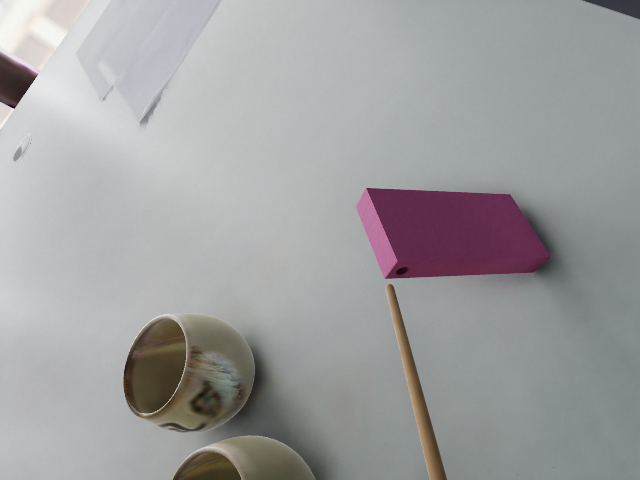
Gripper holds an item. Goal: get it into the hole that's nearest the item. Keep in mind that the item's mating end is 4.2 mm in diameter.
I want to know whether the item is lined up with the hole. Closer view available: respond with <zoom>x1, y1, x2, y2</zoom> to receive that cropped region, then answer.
<zoom>330, 260, 430, 360</zoom>
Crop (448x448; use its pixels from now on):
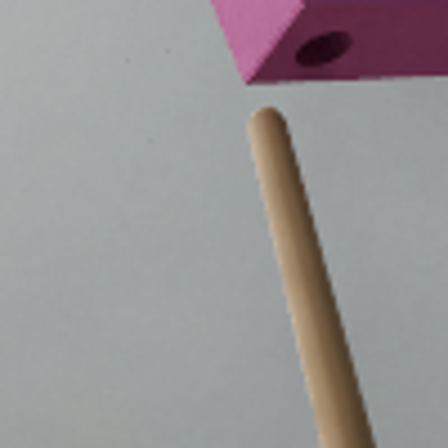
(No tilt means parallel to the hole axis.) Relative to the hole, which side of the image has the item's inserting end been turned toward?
Right
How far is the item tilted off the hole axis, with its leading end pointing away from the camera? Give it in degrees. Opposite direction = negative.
16
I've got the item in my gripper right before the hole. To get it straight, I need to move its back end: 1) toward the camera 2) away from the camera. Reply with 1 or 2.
2
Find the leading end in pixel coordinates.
(263,112)
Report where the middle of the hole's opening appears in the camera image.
(324,49)
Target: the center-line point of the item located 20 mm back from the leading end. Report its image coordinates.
(304,274)
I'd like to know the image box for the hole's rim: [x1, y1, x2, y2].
[295, 31, 352, 66]
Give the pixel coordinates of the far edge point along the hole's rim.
(329,62)
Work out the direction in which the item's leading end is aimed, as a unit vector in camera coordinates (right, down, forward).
[-0.08, -0.65, 0.75]
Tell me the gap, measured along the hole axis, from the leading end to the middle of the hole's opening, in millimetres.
5
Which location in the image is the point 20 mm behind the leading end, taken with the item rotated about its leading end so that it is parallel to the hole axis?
(337,296)
